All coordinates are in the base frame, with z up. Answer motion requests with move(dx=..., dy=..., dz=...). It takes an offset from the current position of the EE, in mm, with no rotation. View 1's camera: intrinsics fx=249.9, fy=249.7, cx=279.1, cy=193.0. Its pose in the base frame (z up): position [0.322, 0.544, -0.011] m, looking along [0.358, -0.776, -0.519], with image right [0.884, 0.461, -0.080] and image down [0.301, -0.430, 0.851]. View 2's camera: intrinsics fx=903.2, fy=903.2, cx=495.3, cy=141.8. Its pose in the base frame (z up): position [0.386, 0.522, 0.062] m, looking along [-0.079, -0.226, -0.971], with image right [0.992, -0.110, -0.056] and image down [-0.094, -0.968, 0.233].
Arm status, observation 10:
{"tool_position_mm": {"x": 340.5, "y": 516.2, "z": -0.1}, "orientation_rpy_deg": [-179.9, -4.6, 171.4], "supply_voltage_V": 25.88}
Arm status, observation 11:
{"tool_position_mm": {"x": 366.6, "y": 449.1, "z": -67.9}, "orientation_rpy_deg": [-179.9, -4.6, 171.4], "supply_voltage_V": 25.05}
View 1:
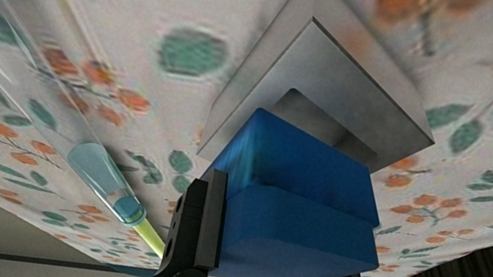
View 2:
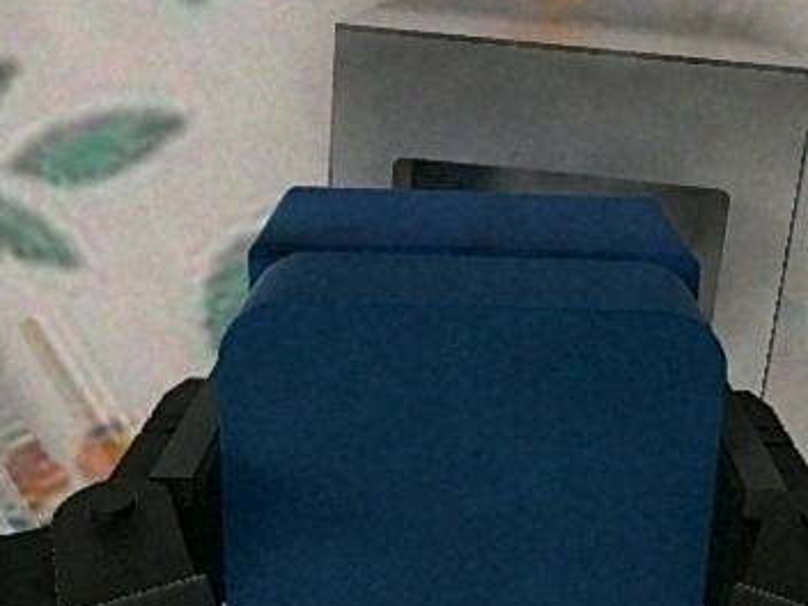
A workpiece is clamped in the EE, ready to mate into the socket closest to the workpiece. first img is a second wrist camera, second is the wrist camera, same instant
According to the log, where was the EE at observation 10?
{"x": 340.5, "y": 516.2, "z": -0.1}

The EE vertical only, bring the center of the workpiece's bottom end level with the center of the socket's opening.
move(dx=0.0, dy=0.0, dz=-21.3)
